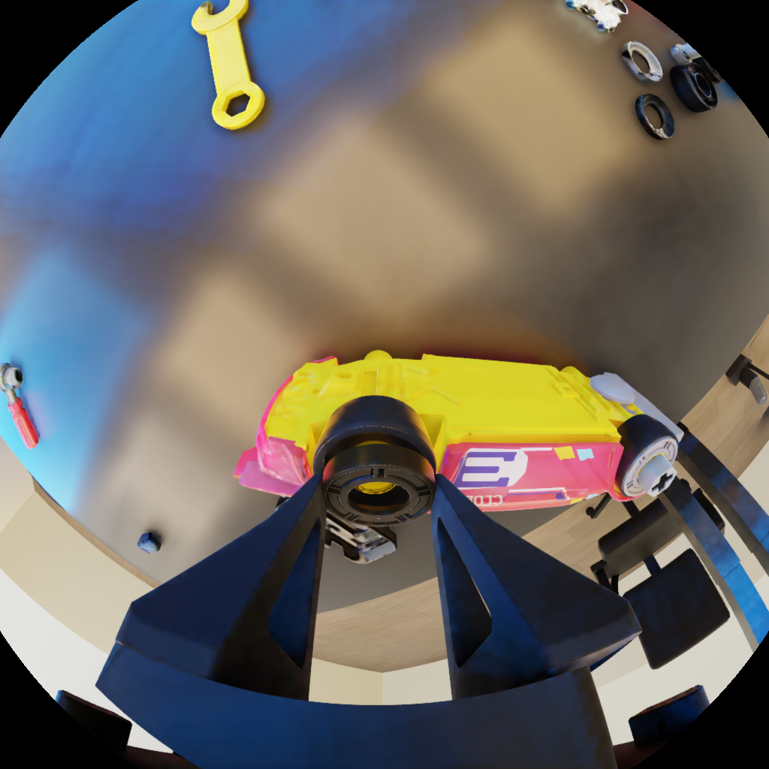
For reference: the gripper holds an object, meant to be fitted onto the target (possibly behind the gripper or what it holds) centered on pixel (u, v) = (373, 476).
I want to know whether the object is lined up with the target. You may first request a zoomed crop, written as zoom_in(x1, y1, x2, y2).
zoom_in(300, 380, 470, 550)
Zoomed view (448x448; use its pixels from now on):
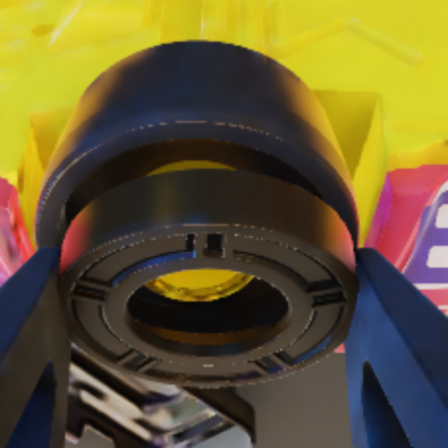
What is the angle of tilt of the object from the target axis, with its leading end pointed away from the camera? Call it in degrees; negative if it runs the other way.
-10.0
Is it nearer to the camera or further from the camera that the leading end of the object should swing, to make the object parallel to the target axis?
Further
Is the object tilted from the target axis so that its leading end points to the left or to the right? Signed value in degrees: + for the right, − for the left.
-1.2
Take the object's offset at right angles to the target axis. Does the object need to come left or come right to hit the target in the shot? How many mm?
Left, 2.1 mm
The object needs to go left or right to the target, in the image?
Left
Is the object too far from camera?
No
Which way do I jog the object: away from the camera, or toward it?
away
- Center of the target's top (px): [193, 255]
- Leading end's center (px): [207, 264]
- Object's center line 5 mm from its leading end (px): [207, 295]
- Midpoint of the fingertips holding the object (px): [207, 285]
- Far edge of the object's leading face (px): [203, 337]
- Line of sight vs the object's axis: 54.3 deg
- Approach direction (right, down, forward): [0.00, -0.45, 0.89]
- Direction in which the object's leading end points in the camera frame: [-0.01, -0.60, 0.80]
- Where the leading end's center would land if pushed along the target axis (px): [208, 230]
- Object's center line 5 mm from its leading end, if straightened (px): [207, 291]
